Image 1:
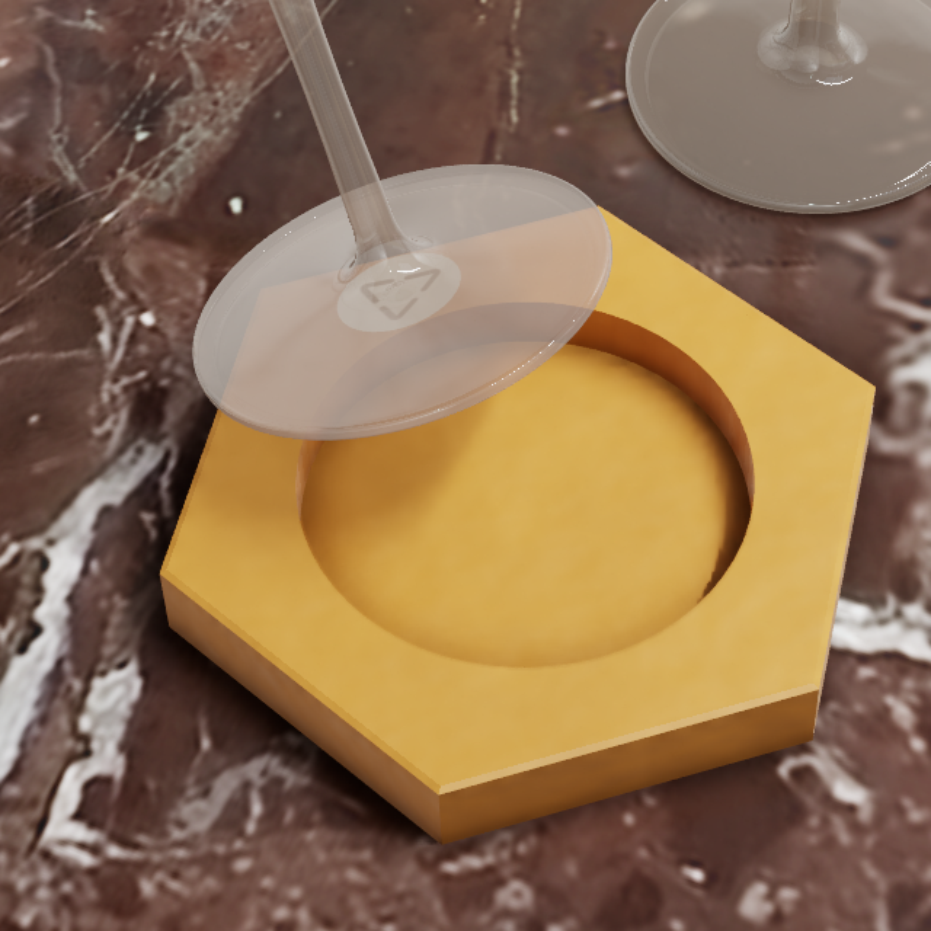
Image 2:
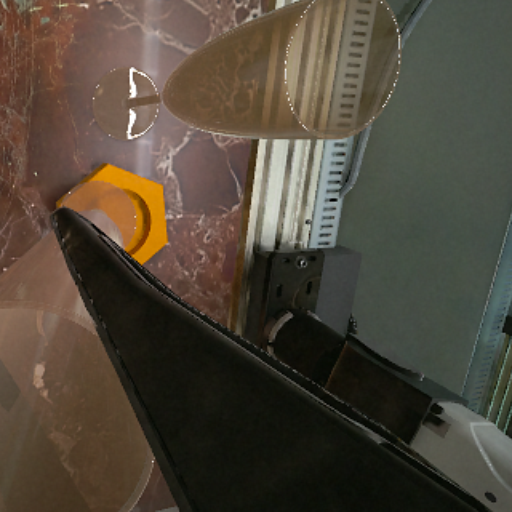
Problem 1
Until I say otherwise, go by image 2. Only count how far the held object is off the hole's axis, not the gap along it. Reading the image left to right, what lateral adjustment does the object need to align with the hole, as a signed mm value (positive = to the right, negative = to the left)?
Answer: +25.6 mm
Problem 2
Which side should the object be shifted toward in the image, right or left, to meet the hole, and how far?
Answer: Right, 25.6 mm
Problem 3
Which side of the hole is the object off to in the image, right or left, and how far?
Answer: Left, 25.6 mm
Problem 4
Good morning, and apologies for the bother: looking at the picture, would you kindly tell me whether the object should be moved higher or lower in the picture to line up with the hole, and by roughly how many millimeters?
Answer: Lower, by 12.5 mm
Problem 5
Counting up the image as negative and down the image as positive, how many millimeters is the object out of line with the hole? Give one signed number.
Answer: -12.5 mm
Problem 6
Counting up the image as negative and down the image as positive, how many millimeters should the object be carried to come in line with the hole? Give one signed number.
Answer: +12.5 mm
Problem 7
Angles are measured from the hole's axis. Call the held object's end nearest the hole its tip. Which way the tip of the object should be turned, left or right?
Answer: It should be turned to the left.
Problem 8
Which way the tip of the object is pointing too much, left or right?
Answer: It points too much to the right.
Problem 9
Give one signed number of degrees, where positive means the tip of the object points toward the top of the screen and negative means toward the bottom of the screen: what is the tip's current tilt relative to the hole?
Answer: -7.7
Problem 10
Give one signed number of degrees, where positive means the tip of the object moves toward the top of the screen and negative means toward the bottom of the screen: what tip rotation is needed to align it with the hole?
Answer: 7.7
